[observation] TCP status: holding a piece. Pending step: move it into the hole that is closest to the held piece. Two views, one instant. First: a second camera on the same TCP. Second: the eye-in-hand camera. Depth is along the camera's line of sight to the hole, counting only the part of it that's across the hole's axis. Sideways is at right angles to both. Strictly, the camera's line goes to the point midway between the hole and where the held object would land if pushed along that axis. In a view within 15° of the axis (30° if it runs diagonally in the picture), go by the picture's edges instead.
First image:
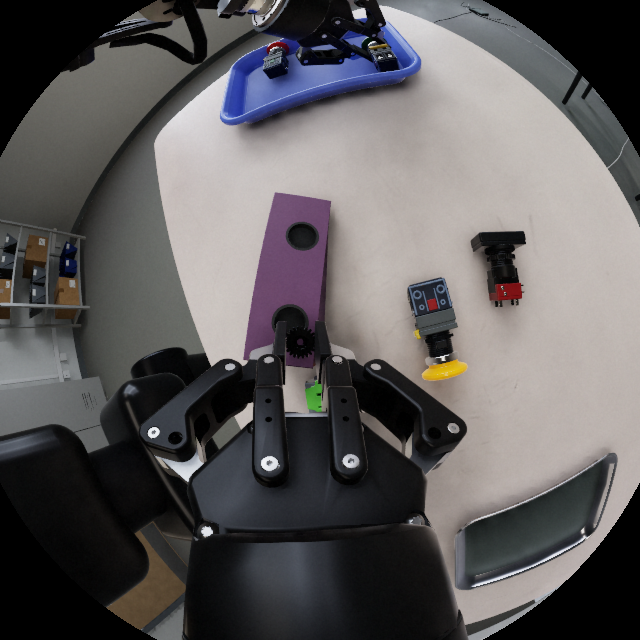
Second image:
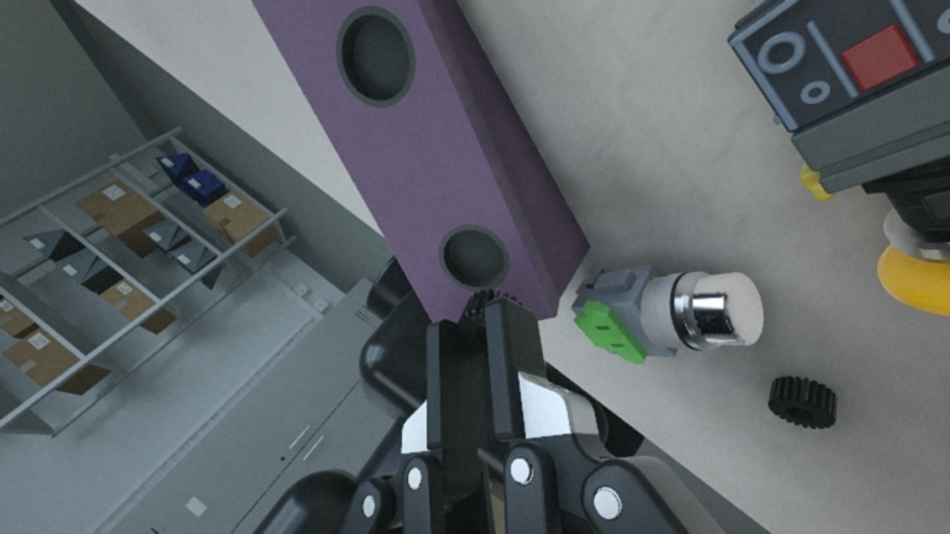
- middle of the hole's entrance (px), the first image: [290, 322]
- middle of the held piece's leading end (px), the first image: [299, 341]
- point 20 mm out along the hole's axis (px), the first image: [291, 318]
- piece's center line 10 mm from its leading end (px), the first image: [300, 342]
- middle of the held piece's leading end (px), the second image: [496, 312]
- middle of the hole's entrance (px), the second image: [473, 259]
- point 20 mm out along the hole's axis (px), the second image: [456, 284]
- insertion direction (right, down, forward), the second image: [0.29, -0.44, 0.85]
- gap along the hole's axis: 18.0 mm
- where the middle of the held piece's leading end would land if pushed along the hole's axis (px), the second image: [507, 287]
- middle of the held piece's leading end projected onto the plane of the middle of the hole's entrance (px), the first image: [297, 343]
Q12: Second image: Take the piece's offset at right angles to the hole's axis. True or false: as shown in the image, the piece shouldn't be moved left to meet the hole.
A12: False
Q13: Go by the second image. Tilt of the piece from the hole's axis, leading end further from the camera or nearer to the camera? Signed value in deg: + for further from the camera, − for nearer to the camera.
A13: -5.9
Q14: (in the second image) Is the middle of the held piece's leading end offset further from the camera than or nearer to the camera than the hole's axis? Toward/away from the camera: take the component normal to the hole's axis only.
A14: further
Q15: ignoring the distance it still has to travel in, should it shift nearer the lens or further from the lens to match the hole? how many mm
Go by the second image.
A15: nearer the lens, 3.8 mm
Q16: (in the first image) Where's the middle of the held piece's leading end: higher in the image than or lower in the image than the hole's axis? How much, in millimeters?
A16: lower, 16.1 mm
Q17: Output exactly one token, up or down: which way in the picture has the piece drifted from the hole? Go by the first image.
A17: down
